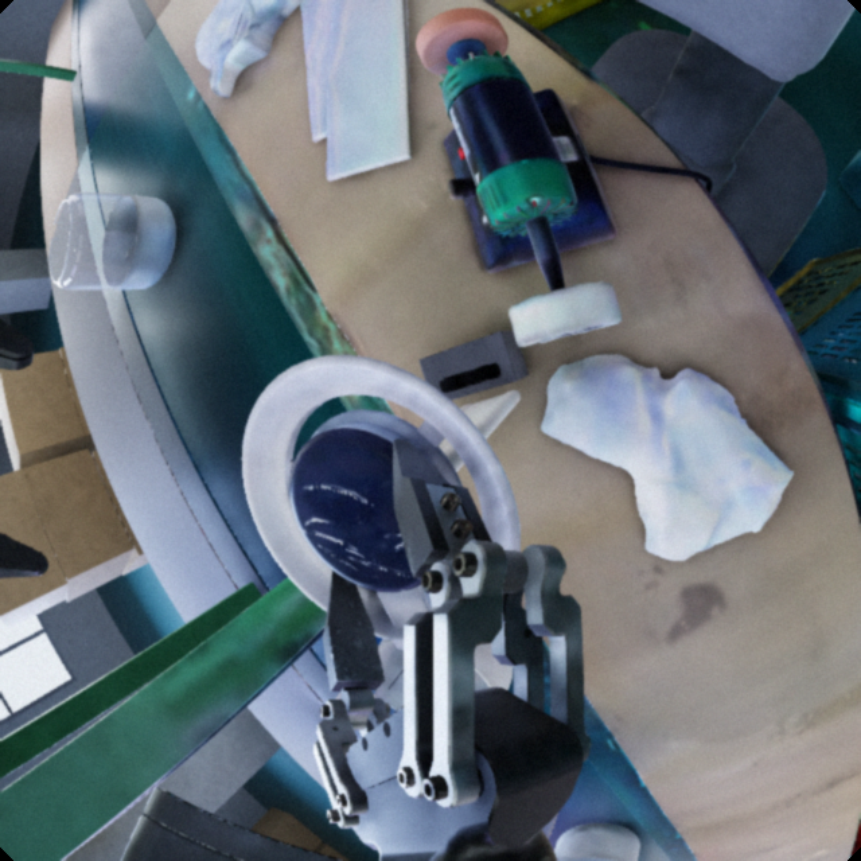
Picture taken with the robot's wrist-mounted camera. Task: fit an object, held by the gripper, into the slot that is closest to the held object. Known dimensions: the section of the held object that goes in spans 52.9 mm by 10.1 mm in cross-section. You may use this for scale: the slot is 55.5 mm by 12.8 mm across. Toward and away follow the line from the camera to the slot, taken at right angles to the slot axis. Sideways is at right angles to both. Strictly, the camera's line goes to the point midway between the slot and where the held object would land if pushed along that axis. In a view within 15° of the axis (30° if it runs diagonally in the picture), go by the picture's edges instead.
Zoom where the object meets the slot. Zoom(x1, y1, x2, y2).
zoom(360, 320, 590, 550)
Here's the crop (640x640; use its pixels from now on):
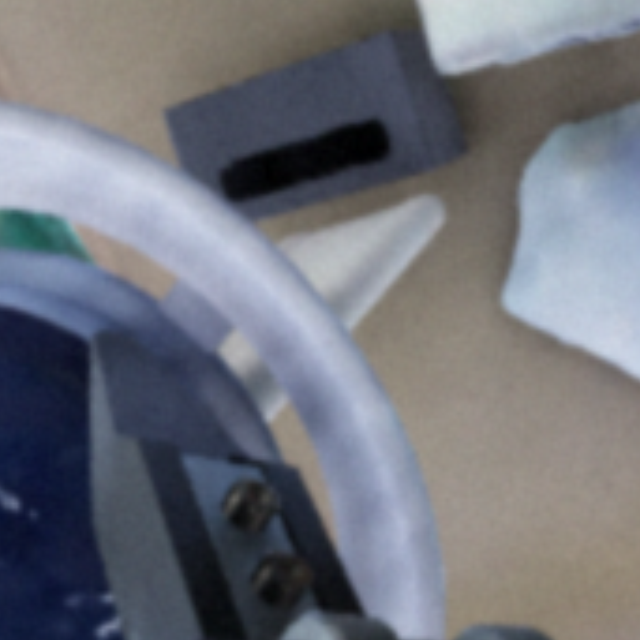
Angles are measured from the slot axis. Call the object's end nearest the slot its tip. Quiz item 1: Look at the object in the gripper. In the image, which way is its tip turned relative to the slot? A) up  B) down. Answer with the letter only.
A
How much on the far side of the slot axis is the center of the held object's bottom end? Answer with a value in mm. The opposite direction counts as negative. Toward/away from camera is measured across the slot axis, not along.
-8
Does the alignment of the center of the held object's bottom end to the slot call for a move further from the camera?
Yes
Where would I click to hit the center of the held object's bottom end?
(361, 232)
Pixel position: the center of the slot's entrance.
(302, 161)
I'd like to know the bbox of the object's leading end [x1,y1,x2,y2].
[280, 194, 444, 268]
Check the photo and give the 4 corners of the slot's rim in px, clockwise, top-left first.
(215, 166), (381, 114), (394, 156), (228, 206)
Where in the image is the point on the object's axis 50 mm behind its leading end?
(309, 278)
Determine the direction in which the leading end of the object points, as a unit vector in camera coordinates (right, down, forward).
[0.39, -0.29, 0.87]
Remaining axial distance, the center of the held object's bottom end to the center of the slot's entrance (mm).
Can't tell exactly at this size: probably 0 to 20 mm. A closer look would settle it.
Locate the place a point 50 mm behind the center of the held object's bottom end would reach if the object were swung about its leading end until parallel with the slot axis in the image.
(305, 264)
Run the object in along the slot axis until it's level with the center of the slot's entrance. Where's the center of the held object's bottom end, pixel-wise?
(362, 231)
